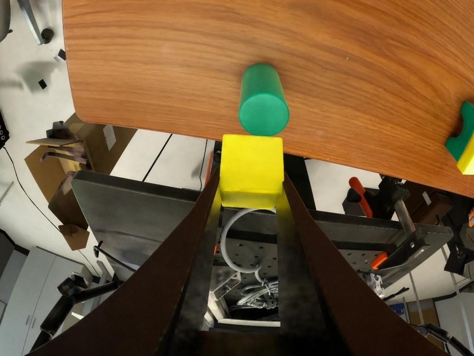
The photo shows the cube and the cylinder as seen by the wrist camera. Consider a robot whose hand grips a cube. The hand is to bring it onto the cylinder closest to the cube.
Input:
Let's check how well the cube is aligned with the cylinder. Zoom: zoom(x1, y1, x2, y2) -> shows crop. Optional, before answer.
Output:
zoom(150, 80, 330, 260)
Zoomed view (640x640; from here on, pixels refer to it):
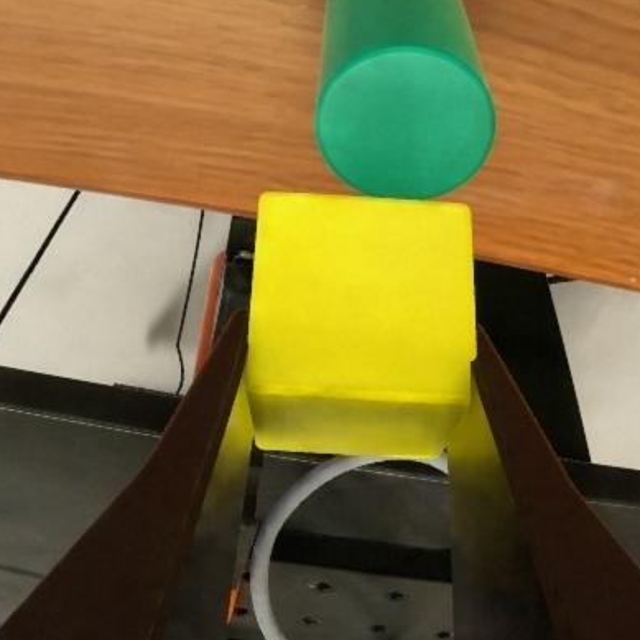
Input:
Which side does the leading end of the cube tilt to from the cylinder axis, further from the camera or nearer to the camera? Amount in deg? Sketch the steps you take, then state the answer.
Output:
If it were straight, the cube would be seen about 37° from end-on
It's seen about 62° from end-on
Its back end leans 62 - 37 = 25° further from the camera, so its leading end points nearer to the camera
Final answer: 25° nearer
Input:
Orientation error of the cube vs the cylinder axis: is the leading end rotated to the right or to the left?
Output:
right
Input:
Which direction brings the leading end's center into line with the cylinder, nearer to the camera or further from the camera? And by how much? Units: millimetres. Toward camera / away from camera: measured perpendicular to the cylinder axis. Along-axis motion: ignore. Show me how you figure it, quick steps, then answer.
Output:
Leading end at [358, 244], cylinder at [406, 129]
Gap along the axis ≈ 18.1 mm
Pushed straight on, it lands at [359, 179]
Its miss has a component of 48.9 px further from the camera
Scale that way ≈ 5.22 px/mm
Offset = 48.9 / 5.22 = 9.4 mm
Final answer: 9.4 mm nearer
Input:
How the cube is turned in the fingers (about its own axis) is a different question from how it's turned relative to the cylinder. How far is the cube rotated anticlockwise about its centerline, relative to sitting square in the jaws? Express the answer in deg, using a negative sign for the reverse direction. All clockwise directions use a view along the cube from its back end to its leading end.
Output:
-1
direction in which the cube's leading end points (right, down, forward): [0.06, -0.93, 0.35]
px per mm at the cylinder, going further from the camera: 5.4
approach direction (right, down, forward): [0.05, -0.69, 0.72]
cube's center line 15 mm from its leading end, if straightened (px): [357, 311]
